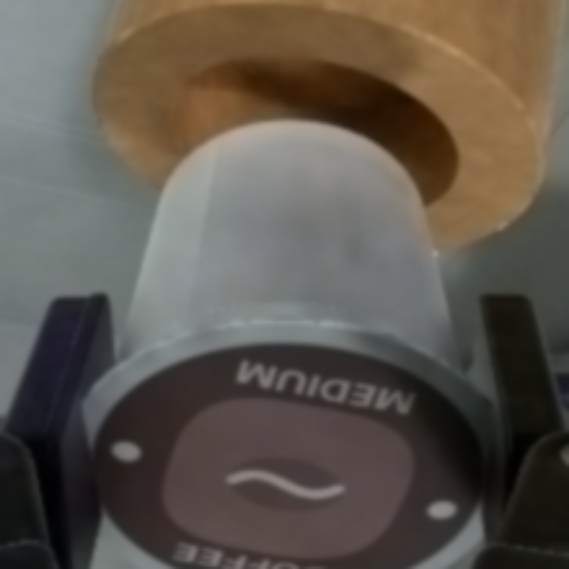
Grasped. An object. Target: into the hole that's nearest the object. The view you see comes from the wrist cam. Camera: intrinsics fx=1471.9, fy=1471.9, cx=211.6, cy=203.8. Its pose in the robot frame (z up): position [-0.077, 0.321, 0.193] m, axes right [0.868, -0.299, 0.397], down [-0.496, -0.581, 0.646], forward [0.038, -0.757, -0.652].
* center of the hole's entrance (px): (311, 145)
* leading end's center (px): (290, 223)
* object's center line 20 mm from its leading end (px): (288, 329)
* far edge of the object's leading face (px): (275, 317)
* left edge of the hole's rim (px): (169, 113)
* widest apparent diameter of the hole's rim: 294 px
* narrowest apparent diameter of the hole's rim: 156 px
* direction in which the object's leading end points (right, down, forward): [0.05, -0.65, 0.75]
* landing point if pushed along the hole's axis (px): (308, 143)
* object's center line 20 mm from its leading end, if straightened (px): (260, 355)

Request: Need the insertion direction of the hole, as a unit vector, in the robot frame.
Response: [0.63, 0.06, -0.77]

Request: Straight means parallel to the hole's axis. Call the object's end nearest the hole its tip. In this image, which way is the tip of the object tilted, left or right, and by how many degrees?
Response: Left, 8 degrees

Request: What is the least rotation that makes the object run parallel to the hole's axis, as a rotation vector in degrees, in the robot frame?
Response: [13, -15, 9]

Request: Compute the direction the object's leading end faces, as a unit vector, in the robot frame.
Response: [0.40, -0.21, -0.89]

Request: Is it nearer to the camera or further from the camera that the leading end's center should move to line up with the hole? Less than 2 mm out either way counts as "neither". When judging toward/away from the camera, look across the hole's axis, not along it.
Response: neither

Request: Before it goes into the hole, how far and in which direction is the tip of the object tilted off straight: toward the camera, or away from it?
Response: 20° away from the camera

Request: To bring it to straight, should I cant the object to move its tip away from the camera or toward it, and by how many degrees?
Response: Tip toward the camera, 20°
